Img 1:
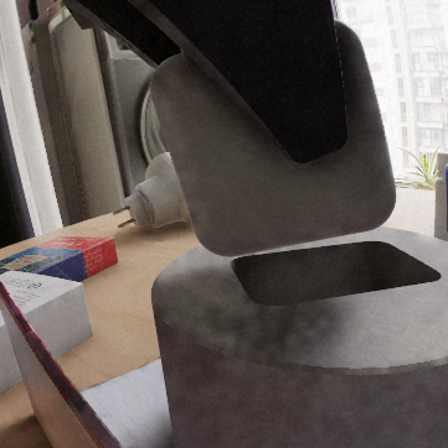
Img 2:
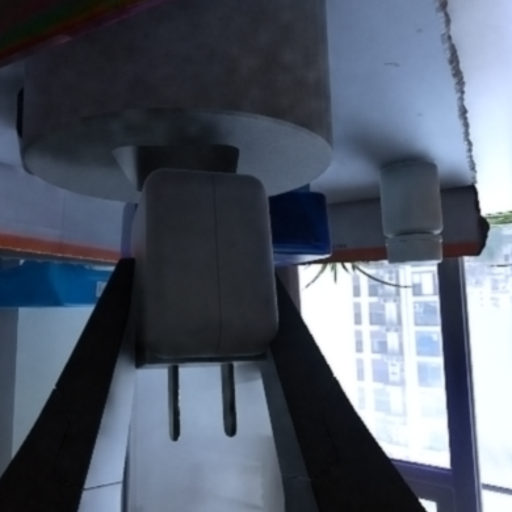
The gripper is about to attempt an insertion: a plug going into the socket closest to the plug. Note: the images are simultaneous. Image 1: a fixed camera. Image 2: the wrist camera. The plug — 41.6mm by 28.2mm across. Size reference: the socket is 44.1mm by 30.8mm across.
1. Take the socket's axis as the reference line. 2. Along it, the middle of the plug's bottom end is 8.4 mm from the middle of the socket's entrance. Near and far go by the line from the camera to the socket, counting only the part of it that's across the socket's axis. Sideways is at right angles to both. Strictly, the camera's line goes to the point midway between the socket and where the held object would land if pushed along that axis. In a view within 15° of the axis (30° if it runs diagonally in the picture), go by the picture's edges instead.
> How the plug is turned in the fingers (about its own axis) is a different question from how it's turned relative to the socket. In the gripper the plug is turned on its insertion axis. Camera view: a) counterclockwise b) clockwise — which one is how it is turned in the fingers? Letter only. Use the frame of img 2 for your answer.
b

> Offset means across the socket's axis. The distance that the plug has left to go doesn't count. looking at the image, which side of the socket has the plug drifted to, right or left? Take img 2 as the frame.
right

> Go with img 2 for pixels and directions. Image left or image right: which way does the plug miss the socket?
Image right

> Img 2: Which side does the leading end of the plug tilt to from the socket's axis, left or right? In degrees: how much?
1° left

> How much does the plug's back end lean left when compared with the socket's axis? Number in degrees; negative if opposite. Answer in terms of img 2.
-1

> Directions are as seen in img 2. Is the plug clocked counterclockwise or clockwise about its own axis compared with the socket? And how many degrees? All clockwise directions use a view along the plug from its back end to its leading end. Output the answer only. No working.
15° clockwise

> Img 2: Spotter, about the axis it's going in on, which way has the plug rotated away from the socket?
Clockwise

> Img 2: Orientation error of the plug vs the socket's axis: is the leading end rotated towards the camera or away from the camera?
away

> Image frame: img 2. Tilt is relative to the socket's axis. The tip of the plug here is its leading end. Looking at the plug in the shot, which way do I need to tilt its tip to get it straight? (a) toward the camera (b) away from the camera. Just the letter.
a

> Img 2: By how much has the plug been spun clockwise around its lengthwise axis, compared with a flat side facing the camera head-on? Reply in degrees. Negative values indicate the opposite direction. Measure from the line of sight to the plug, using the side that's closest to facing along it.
13

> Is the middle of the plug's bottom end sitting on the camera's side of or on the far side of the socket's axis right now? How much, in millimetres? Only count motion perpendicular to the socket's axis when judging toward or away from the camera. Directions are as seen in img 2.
7.2 mm to the camera's side

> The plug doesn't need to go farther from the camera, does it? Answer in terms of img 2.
Yes, it does.
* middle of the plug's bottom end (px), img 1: [298, 230]
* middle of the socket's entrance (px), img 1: [333, 267]
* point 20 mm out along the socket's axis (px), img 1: [330, 177]
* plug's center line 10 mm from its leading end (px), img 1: [288, 186]
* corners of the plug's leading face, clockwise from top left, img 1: [226, 230], [362, 203], [391, 231], [214, 265]
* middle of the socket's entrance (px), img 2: [180, 173]
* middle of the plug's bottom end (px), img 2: [191, 196]
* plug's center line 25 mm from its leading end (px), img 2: [194, 290]
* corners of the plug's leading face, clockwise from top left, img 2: [151, 161], [261, 170], [220, 221], [134, 217]
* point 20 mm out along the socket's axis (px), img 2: [181, 244]
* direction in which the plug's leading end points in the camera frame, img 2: [-0.04, -0.96, 0.28]
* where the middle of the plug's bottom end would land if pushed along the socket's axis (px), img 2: [191, 165]
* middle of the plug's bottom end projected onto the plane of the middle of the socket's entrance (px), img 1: [299, 266]

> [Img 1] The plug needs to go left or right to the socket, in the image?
Right

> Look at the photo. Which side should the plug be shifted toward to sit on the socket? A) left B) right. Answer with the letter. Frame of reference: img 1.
B
